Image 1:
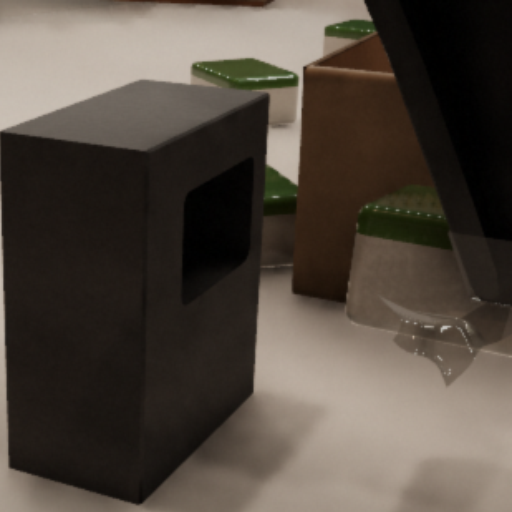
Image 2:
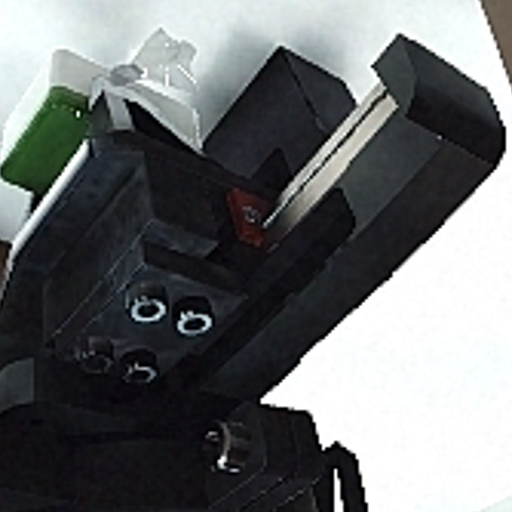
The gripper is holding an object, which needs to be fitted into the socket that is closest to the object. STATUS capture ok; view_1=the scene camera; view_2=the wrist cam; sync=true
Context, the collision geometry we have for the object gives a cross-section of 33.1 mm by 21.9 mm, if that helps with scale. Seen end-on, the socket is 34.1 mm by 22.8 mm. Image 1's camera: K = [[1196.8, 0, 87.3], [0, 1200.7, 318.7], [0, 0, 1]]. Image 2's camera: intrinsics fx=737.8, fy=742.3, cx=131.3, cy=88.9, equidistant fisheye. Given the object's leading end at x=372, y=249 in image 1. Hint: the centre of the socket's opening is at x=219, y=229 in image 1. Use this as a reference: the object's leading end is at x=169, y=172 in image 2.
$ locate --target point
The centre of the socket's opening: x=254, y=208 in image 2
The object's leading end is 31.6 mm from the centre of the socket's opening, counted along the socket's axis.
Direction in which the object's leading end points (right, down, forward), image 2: [0.85, 0.39, 0.35]
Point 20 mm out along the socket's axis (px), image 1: x=315, y=244
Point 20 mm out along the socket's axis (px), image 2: x=200, y=186
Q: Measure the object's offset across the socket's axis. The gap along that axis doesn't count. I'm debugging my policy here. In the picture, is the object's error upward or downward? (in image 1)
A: Upward
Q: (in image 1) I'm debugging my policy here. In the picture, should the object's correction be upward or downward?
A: Downward
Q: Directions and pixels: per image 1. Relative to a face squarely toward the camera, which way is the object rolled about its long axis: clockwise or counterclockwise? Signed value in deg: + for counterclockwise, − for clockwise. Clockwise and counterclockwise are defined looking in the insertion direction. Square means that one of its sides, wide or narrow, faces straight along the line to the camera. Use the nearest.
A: 12
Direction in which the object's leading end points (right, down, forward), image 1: [-0.88, -0.20, 0.44]
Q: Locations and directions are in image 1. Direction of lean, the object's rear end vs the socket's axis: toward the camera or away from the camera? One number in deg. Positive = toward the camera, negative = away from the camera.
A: -1
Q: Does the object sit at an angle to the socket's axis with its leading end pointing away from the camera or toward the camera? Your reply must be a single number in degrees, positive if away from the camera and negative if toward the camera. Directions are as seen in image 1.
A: -1
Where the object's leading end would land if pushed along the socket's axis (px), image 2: x=258, y=208
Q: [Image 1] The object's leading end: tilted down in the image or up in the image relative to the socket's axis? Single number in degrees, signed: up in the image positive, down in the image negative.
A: 1
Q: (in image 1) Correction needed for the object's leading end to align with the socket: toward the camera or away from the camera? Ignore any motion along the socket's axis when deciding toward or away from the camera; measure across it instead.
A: Away
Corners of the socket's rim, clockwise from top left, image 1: x=184, y=194, x=254, y=154, x=249, y=258, x=180, y=310
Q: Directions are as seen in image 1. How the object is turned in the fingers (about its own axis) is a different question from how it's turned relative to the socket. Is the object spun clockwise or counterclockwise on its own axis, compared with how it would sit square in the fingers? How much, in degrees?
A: Clockwise, 6°
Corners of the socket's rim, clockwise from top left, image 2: x=279, y=144, x=300, y=195, x=228, y=272, x=213, y=219
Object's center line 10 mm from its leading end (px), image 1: x=426, y=258
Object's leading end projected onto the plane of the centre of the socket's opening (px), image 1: x=216, y=224
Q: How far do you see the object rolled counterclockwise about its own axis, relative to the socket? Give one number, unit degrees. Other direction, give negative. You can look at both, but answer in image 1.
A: -7
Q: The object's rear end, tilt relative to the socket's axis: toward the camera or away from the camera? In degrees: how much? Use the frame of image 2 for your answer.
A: Away, 1°
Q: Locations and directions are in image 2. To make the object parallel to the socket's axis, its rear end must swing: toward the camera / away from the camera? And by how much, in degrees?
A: Toward, 1°
